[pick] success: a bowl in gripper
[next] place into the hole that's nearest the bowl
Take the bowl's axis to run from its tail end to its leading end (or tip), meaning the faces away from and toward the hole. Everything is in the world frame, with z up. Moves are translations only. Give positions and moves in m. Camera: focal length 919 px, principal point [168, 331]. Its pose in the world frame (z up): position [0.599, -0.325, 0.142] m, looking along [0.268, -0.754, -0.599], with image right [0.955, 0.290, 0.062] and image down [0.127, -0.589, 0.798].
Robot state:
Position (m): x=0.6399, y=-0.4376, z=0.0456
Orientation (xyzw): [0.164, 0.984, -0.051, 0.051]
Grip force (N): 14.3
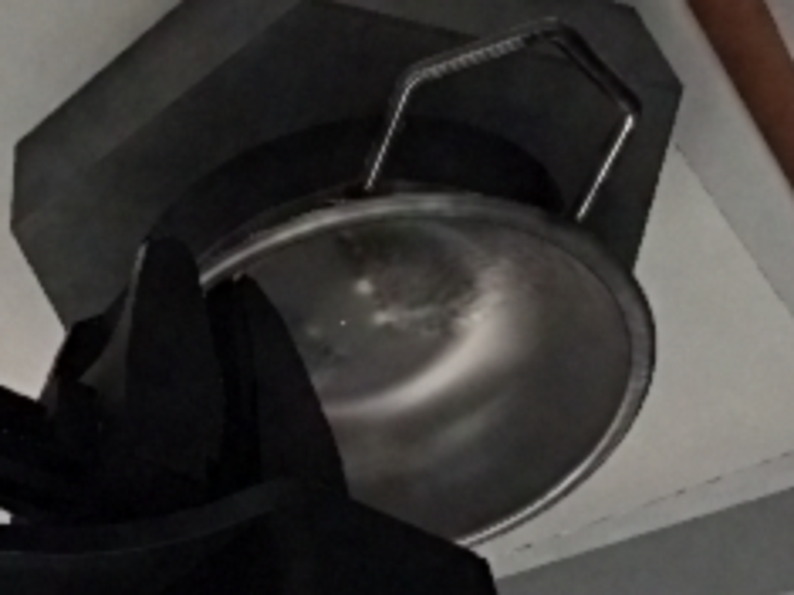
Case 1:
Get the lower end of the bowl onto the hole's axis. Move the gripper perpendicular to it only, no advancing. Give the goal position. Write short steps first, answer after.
Now at x=0.6399, y=-0.4376, z=0.0456
Move by x=-0.0014, y=0.0050, z=0.0000
x: 0.6399 - 0.0014 = 0.6385
y: -0.4376 + 0.0050 = -0.4326
z: 0.0456 + 0.0000 = 0.0456
Final answer: x=0.6385, y=-0.4326, z=0.0456
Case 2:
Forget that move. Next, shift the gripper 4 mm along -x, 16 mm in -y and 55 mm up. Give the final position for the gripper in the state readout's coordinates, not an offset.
x=0.6359, y=-0.4536, z=0.1006
